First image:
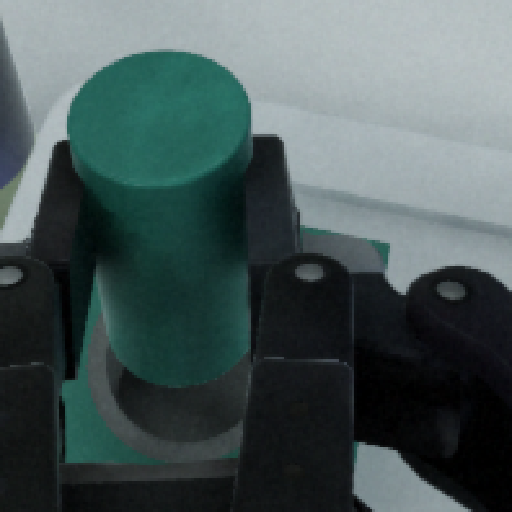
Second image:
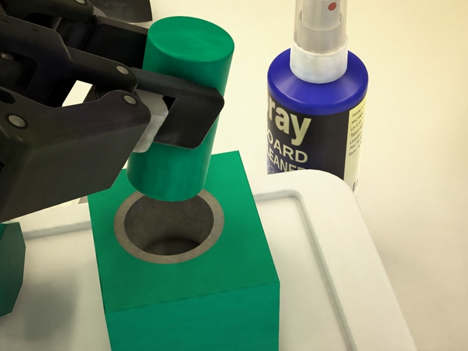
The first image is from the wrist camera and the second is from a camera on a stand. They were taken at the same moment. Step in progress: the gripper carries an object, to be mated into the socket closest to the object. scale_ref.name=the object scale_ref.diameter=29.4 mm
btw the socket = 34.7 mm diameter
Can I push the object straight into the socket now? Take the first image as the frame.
Not yet. Swing the object's rear end 14° nearer to the camera, pivoting on its bottom. Then push it straight in.
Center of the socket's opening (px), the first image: (188, 357)
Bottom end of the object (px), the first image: (182, 319)
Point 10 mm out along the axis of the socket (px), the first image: (186, 343)
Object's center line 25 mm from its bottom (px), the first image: (174, 243)
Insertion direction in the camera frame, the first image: [-0.04, 0.54, 0.84]
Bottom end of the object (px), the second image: (165, 176)
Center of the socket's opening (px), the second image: (169, 221)
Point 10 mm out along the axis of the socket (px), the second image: (167, 203)
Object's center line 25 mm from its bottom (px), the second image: (175, 122)
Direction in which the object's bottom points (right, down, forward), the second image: [-0.19, 0.78, 0.60]
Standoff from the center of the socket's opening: 23.8 mm
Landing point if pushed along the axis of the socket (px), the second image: (169, 220)
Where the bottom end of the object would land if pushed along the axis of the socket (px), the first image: (186, 354)
